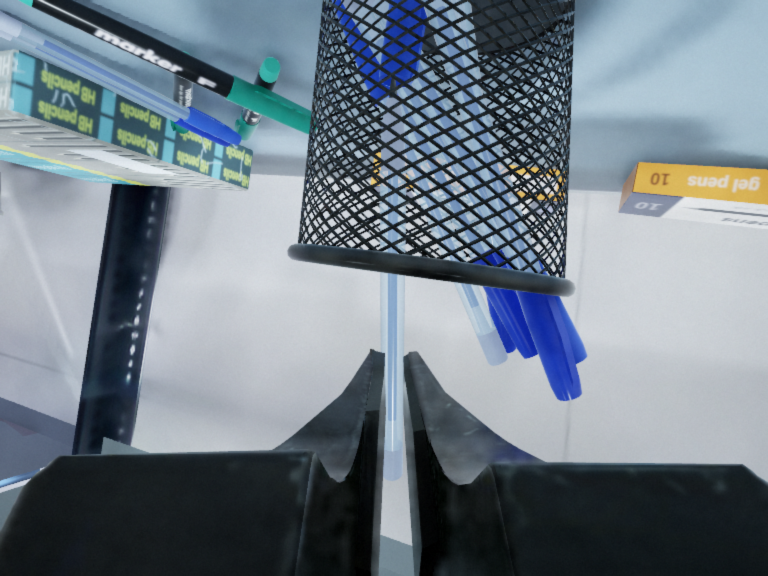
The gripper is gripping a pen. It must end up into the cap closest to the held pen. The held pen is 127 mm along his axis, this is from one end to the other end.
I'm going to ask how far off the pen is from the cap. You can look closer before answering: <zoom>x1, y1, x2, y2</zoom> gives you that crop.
<zoom>310, 20, 450, 160</zoom>
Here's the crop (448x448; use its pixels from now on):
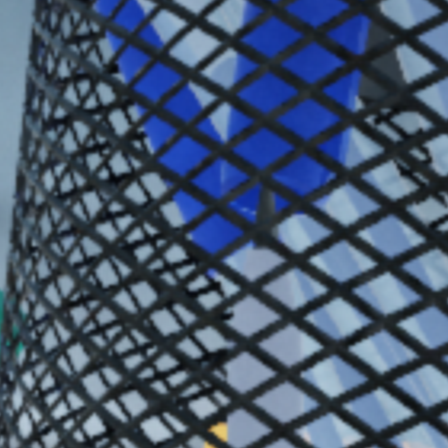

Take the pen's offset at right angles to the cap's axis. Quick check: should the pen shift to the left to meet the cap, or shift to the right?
It should shift to the right.

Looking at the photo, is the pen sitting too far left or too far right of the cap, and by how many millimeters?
Too far left, 0.7 mm

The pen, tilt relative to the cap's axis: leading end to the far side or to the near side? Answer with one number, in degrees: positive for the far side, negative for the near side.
-14

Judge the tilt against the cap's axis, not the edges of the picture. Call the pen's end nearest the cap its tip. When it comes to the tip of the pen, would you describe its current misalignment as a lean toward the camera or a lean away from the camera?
Toward

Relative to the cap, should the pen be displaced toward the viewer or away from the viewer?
Away from the viewer
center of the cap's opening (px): [271, 198]
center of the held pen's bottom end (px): [266, 173]
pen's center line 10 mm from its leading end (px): [266, 300]
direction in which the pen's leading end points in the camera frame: [0.00, -0.96, -0.29]
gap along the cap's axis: 1.7 mm
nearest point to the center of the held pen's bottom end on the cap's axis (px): [268, 217]
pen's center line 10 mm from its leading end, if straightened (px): [250, 293]
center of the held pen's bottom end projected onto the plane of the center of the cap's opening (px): [269, 152]
